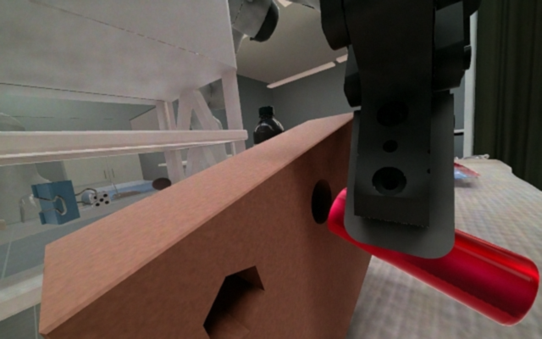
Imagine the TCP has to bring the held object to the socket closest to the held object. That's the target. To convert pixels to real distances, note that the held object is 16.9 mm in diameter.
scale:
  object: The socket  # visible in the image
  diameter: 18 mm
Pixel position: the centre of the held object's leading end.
x=340, y=208
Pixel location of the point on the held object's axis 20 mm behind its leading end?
x=405, y=239
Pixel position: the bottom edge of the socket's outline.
x=320, y=224
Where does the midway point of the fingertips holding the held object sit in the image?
x=398, y=218
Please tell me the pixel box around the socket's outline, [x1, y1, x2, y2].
[311, 178, 331, 224]
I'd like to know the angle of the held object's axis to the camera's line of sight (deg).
71
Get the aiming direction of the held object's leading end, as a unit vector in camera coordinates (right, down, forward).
[-0.69, -0.30, 0.66]
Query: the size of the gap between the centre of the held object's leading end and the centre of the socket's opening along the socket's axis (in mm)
8.6
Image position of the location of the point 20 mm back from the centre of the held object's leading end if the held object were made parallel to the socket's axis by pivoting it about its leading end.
x=409, y=218
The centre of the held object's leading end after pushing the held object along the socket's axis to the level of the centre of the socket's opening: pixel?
x=318, y=205
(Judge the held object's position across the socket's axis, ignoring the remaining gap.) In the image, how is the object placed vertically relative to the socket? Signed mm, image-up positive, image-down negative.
-2.0 mm
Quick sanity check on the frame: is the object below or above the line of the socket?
Below
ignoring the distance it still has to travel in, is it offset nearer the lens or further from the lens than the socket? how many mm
nearer the lens, 3.2 mm
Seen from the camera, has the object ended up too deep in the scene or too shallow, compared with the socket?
Too shallow
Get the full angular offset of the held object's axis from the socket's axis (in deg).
18
